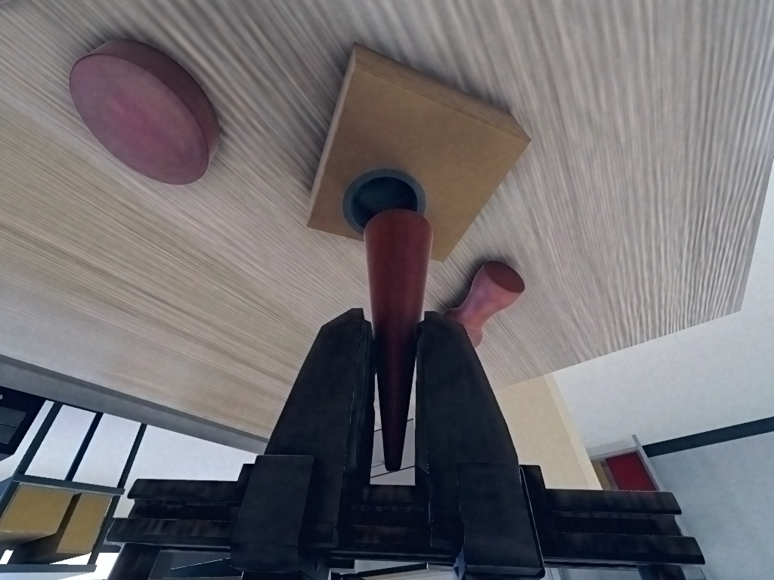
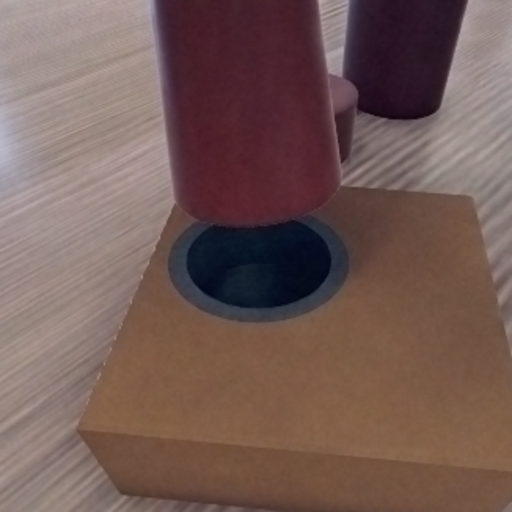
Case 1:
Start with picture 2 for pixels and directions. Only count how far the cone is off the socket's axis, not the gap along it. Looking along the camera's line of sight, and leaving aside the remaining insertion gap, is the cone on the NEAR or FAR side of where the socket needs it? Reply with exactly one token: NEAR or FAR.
NEAR

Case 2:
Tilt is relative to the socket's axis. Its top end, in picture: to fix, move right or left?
right

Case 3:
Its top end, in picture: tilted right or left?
left

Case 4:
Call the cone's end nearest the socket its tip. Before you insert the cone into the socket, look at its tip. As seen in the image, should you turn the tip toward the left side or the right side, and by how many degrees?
The left side, 5 degrees

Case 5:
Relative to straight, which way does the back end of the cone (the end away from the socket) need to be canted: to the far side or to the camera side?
Camera side

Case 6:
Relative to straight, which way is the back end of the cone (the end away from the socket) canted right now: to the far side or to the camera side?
Far side

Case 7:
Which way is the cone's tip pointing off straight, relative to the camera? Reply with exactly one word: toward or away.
toward
